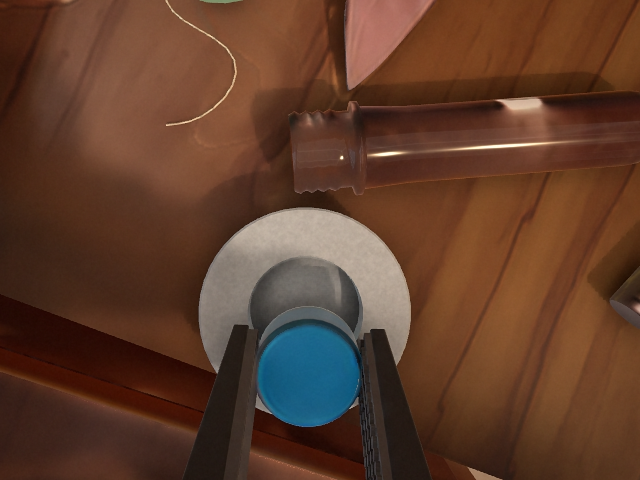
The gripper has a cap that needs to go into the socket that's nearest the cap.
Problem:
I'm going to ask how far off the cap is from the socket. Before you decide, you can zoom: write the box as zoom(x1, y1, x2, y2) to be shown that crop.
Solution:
zoom(180, 170, 470, 460)
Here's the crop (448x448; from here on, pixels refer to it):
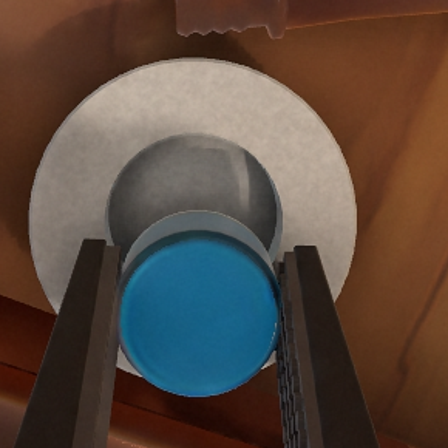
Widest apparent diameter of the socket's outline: 179 px
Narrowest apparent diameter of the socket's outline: 176 px
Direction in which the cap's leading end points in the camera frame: [-0.02, -0.09, 1.00]
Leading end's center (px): (197, 285)
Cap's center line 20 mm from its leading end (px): (198, 315)
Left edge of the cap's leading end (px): (120, 286)
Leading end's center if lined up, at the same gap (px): (194, 224)
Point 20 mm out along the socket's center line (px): (195, 237)
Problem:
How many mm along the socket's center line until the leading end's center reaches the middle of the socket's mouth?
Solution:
Can't tell exactly when looking along the axis: probably 0 to 16 mm. A side view would settle it.
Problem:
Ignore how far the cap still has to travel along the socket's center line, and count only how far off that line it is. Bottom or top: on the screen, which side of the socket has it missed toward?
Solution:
bottom
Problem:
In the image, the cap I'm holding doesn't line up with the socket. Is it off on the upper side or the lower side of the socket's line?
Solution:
lower
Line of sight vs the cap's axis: 16°
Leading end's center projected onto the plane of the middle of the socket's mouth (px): (197, 282)
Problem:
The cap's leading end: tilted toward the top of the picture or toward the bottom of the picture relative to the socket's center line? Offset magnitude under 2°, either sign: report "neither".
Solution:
Up
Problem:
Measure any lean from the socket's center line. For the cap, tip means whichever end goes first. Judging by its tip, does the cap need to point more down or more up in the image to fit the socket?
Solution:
down
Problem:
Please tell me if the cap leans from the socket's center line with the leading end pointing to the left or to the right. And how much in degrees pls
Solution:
Right, 1°
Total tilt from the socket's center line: 4°
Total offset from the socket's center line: 12.9 mm
